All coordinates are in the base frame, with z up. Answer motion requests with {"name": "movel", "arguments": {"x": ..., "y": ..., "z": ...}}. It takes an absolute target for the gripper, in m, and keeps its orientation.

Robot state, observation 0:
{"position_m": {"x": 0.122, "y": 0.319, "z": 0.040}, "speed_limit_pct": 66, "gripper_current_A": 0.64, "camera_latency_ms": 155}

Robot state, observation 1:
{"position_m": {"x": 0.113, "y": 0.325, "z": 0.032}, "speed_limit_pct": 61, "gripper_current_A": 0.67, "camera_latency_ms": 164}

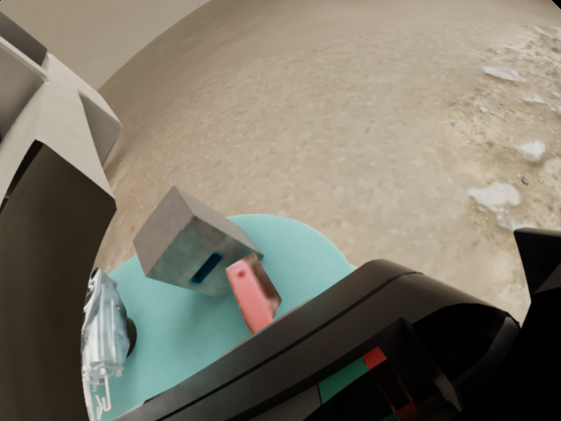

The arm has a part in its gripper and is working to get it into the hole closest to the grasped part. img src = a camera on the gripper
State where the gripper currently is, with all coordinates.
{"x": 0.113, "y": 0.325, "z": 0.032}
